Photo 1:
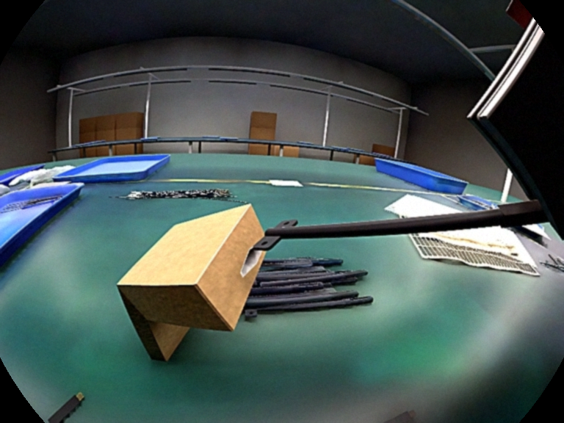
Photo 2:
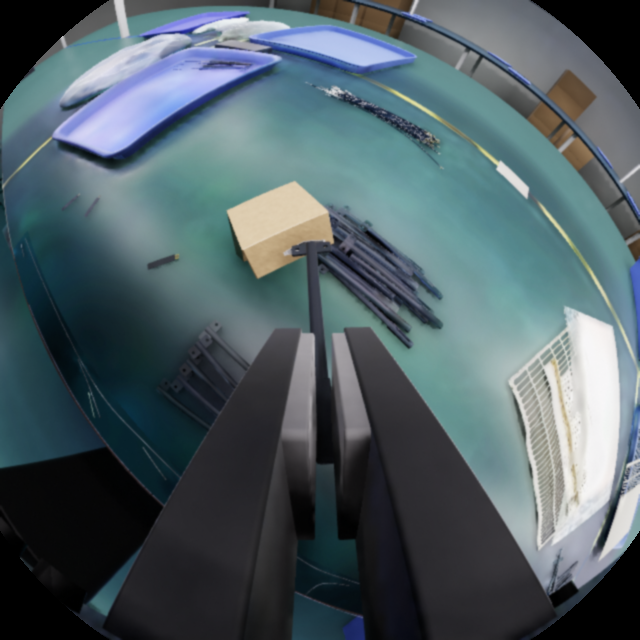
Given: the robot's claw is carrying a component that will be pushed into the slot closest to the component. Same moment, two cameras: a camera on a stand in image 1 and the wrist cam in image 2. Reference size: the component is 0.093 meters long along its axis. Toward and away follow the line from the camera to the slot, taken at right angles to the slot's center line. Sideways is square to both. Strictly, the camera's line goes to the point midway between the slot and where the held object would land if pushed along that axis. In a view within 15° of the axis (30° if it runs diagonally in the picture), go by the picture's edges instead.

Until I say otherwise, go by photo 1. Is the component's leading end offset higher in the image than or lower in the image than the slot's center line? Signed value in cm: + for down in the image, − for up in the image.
-0.71
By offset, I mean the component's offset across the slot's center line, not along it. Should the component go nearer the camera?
No
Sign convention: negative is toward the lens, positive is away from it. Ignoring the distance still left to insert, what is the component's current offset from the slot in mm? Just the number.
-3.2
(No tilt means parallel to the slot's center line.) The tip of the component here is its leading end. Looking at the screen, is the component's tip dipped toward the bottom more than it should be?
No
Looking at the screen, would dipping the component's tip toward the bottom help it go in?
Yes
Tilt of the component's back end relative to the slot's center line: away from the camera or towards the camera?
Towards
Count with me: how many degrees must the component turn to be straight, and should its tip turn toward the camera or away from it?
20 degrees, toward the camera.
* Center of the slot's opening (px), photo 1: [253, 256]
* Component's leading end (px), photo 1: [268, 233]
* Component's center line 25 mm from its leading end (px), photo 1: [334, 230]
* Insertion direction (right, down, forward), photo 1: [-0.92, 0.22, 0.33]
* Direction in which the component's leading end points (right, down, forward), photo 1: [-0.76, 0.09, 0.64]
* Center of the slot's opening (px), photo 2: [304, 246]
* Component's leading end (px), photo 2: [310, 243]
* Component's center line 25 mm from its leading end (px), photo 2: [313, 279]
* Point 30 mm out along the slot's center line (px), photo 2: [331, 282]
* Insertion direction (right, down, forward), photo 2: [-0.42, -0.71, 0.56]
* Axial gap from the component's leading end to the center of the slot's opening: 0.92 cm
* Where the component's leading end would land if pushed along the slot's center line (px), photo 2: [303, 234]
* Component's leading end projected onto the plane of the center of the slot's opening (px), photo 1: [245, 238]
